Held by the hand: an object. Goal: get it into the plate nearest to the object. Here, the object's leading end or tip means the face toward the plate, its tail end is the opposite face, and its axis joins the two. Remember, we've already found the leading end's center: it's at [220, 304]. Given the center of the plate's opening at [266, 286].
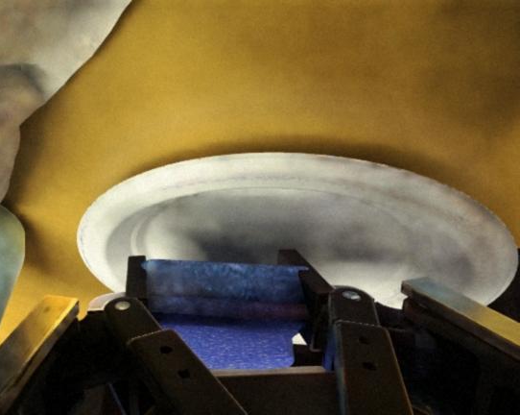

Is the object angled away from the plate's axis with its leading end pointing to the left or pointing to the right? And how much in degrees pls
5.6° left
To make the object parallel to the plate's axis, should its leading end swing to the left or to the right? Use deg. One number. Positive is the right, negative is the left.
5.6
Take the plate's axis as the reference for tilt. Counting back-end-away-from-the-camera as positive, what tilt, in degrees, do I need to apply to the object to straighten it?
-3.4 degrees
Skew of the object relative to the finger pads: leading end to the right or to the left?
Right
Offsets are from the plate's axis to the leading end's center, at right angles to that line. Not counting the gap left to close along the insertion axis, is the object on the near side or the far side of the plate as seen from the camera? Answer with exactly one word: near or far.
far
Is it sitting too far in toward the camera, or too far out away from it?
Too far out away from it
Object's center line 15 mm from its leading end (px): [220, 337]
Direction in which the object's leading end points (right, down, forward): [0.07, -0.86, 0.50]
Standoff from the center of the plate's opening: 7.3 mm
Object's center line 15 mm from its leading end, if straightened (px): [217, 336]
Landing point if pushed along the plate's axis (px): [221, 290]
